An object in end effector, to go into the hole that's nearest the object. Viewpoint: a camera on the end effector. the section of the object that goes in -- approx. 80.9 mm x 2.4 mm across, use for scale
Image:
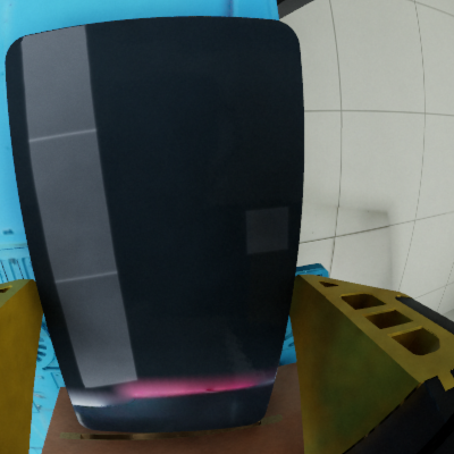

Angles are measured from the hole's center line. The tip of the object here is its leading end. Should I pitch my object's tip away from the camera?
Yes.
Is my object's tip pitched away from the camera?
No.
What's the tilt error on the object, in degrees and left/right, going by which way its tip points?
4.7° left
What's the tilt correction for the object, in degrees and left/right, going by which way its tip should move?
4.7° right
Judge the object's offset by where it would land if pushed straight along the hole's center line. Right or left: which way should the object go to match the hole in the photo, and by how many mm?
Left, 1.5 mm
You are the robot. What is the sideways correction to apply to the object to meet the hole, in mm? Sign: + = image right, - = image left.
-1.5 mm
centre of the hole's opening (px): (169, 435)
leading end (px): (172, 431)
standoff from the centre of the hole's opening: 3.0 mm
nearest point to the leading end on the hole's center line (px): (168, 432)
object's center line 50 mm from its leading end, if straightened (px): (157, 358)
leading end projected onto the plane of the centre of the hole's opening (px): (172, 434)
